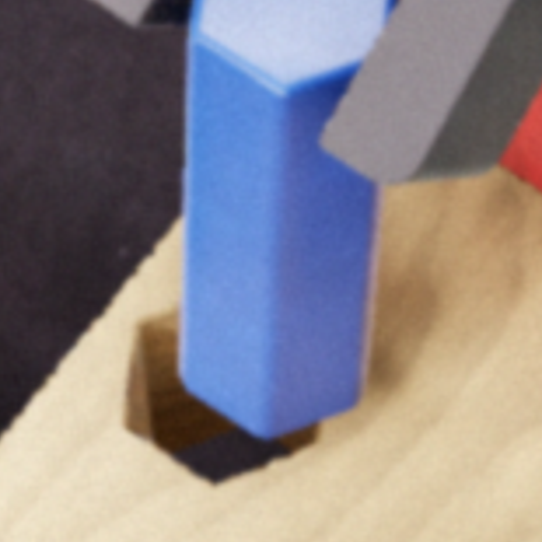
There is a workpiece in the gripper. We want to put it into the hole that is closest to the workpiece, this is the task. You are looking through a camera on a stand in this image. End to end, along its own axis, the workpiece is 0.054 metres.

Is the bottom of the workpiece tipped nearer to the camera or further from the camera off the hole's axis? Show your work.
Bottom at [276, 353]
50 mm back along its center line: [294, 26]
If it were straight, that would be at [260, 84]
The difference has a component of 58.2 px further from the camera
At about 12.17 px/mm, that's 58.2 / 12.17 = 4.8 mm
Its top leans asin(4.8 / 50) = 6° that way, so its bottom points nearer to the camera
So: Nearer

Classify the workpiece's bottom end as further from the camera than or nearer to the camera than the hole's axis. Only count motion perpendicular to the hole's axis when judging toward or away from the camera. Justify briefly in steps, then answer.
Bottom at [276, 353], hole at [225, 381]
Gap along the axis ≈ 2.2 mm
Pushed straight in, it lands at [277, 364]
Its miss has a component of 13.4 px further from the camera
Scale that way ≈ 11.34 px/mm
Offset = 13.4 / 11.34 = 1.2 mm
So: Further

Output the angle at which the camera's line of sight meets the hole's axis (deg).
23

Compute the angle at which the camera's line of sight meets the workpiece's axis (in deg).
29

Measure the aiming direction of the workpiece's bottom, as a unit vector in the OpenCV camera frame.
[-0.02, 0.52, 0.86]

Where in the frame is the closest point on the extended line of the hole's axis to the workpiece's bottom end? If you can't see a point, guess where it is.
[224, 370]

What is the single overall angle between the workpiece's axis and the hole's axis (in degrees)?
6
